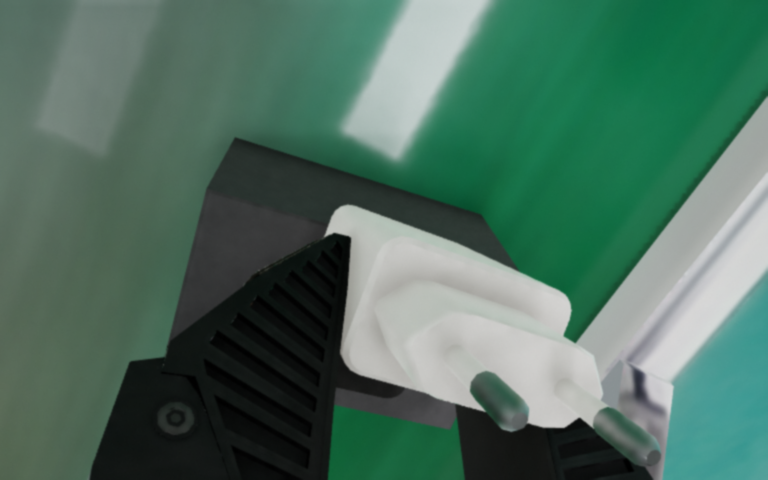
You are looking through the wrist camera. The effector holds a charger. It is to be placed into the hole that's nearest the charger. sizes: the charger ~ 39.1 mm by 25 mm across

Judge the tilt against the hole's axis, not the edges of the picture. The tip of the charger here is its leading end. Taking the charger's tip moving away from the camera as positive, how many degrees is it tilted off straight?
14°

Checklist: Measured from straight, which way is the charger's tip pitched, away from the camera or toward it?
The tip is pitched 14° away from the camera.

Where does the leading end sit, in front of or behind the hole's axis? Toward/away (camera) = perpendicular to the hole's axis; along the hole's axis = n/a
in front

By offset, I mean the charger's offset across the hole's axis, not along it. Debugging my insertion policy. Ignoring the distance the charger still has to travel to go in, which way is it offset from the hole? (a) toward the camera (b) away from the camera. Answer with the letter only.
a

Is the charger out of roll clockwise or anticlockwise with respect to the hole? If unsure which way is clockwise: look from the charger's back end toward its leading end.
clockwise

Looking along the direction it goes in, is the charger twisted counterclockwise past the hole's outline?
No.

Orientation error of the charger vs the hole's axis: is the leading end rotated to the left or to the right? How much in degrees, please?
left, 10 degrees

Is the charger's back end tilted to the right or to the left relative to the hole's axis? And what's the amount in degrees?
right, 10 degrees

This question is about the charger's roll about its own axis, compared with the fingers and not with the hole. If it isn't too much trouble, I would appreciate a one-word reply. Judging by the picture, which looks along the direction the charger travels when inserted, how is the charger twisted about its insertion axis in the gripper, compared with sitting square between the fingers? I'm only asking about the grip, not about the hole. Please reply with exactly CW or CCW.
CCW

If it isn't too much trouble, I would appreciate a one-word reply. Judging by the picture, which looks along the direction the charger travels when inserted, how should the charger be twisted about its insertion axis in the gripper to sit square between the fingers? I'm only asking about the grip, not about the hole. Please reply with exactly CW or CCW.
CW
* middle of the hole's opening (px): (347, 346)
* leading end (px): (389, 268)
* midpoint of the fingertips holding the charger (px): (406, 306)
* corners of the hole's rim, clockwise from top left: (287, 283), (436, 321), (399, 401), (259, 370)
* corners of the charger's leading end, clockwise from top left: (337, 199), (470, 247), (437, 332), (303, 291)
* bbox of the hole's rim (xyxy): [259, 283, 436, 401]
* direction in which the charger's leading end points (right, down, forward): [-0.24, -0.16, 0.96]
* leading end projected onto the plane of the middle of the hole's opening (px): (386, 255)
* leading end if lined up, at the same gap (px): (348, 363)
